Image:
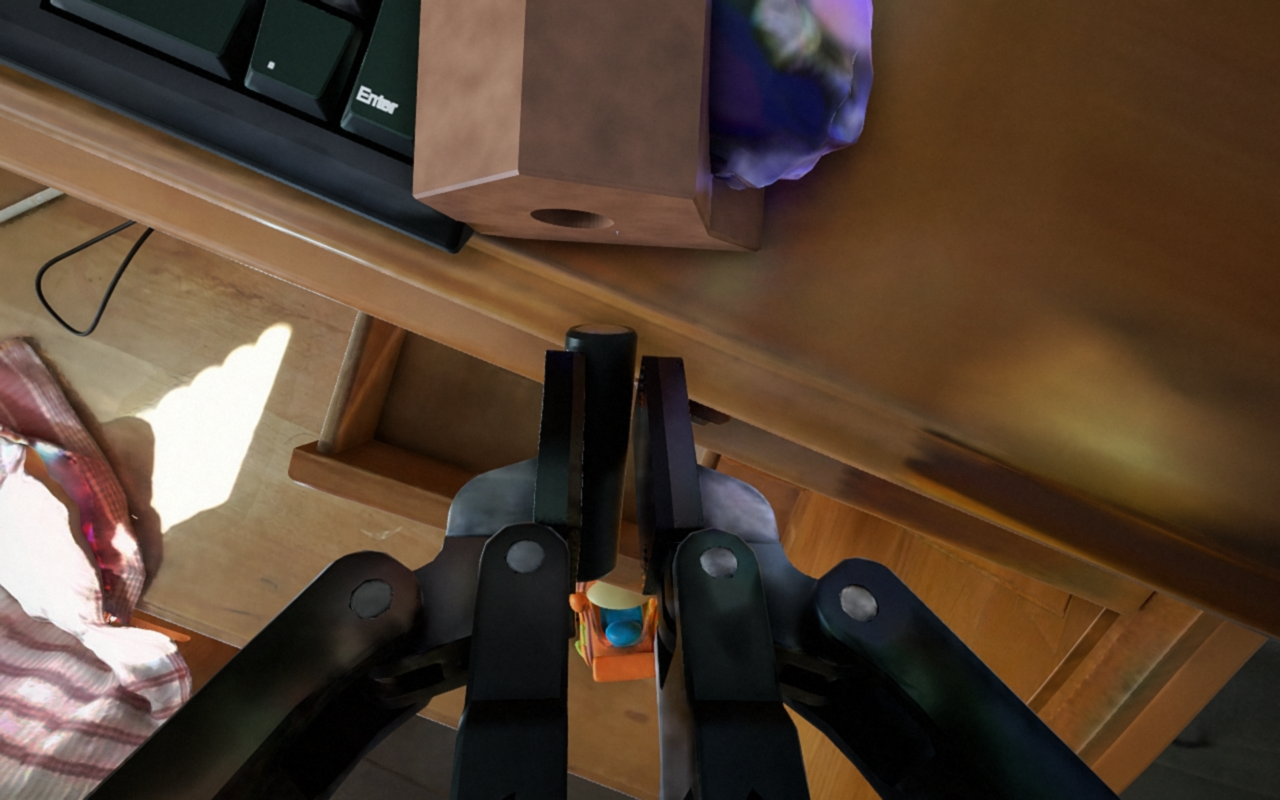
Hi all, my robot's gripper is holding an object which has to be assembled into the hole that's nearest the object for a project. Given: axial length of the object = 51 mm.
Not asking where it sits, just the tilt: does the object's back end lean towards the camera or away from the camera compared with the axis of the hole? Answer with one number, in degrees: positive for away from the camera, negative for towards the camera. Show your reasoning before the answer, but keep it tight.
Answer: If it were straight, the object would be seen about 86° from end-on
It's seen about 99° from end-on
Its back end leans 99 - 86 = 13° away from the camera, so its leading end points towards the camera
So: 13
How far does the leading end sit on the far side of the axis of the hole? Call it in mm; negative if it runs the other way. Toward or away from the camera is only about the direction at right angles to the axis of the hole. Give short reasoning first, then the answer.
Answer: Leading end at (602, 327), hole at (572, 219)
Gap along the axis ≈ 19.2 mm
Pushed straight in, it lands at (607, 223)
Its miss has a component of 2.2 px away from the camera
Scale that way ≈ 1.21 px/mm
Offset = 2.2 / 1.21 = 1.8 mm
So: 1.8
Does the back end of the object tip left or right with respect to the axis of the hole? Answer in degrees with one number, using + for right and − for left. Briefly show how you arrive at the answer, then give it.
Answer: Leading end at (602, 327)
50 mm back along its center line: (590, 570)
If it were straight, that would be at (588, 594)
The difference has a component of 2.2 px right
At about 5.12 px/mm, that's 2.2 / 5.12 = 0.4 mm
Its back end leans asin(0.4 / 50) = 0° that way
So: 0
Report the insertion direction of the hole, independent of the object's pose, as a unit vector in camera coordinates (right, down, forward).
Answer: [0.05, -1.00, -0.02]
